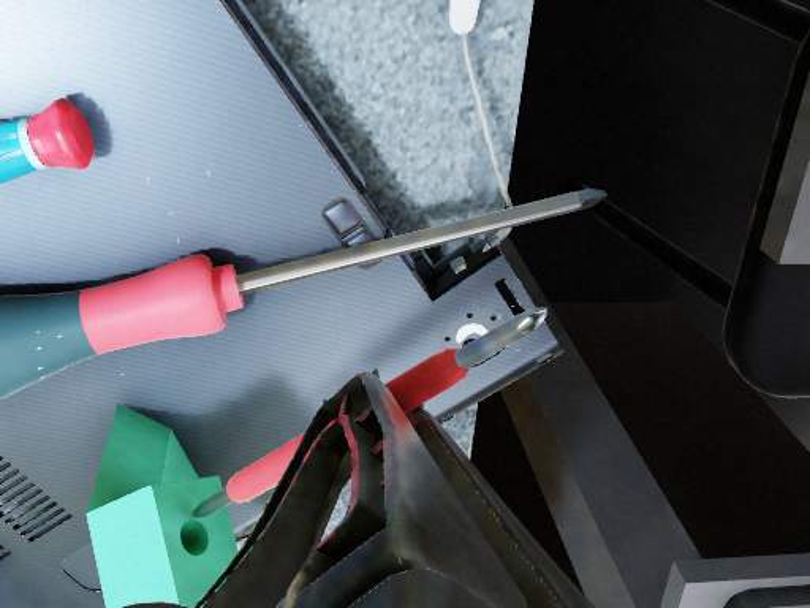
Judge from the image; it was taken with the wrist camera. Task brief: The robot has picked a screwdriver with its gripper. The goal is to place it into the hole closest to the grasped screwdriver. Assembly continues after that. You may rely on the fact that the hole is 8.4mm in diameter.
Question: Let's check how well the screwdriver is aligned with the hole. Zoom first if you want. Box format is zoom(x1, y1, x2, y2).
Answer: zoom(150, 448, 310, 608)
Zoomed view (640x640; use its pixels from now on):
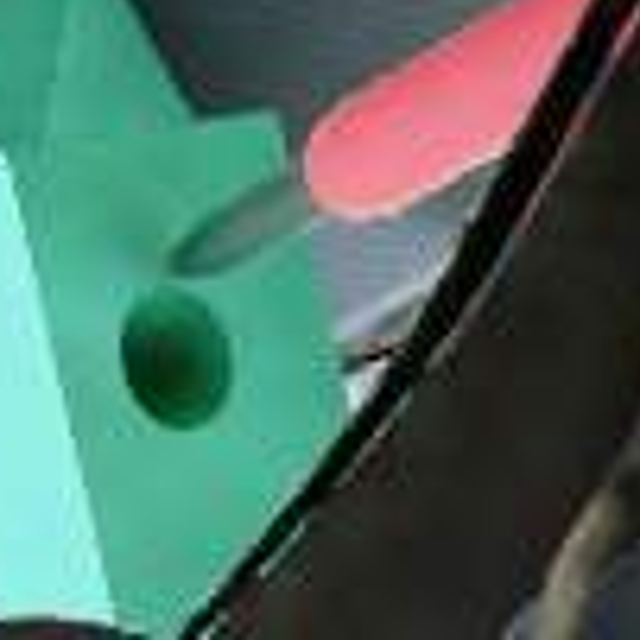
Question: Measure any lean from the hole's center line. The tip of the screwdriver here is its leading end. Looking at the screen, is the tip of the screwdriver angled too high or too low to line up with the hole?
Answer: Too low
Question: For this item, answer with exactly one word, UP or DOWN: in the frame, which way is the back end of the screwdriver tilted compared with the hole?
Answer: UP
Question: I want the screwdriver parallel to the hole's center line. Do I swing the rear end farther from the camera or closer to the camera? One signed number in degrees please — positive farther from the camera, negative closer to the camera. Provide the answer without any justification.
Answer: 9
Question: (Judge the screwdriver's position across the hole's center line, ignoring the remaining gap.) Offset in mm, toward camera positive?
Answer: -2 mm
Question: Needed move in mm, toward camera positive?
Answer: 2 mm
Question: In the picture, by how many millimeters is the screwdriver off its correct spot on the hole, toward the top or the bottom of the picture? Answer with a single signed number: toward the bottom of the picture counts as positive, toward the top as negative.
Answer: -5 mm
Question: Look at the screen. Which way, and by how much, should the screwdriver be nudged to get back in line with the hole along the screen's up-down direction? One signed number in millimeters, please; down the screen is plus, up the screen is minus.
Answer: +5 mm
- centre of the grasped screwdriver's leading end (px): (181, 265)
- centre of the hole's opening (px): (177, 358)
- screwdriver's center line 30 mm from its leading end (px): (494, 83)
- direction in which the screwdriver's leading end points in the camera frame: [-0.69, 0.46, 0.56]
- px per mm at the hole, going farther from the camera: 13.1
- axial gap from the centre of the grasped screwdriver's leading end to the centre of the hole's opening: 0.1 cm
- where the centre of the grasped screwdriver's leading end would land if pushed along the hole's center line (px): (167, 270)
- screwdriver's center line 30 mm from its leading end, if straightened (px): (567, 108)
